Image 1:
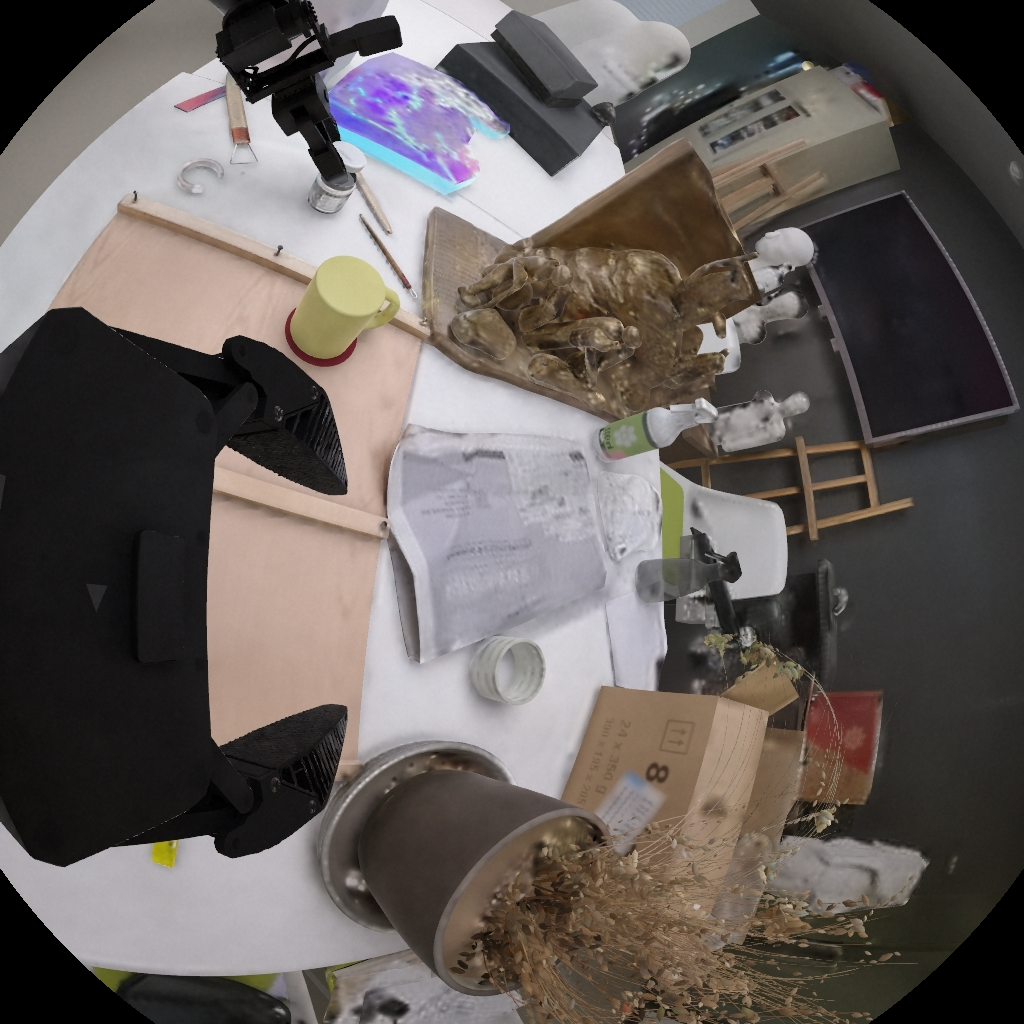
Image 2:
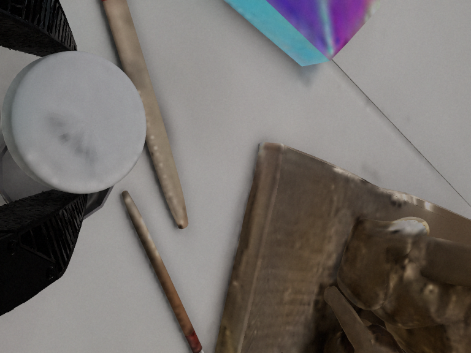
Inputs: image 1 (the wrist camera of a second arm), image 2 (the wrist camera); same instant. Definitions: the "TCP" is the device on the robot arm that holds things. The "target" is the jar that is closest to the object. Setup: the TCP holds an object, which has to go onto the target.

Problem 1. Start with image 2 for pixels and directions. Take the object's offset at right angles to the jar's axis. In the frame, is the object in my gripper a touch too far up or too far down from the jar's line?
up
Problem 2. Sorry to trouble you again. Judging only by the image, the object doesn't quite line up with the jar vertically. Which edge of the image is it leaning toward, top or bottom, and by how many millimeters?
Top, 21.8 mm
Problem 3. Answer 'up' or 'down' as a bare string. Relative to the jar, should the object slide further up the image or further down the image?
down
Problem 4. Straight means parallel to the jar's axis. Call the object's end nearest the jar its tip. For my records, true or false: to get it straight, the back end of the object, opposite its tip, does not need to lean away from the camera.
True
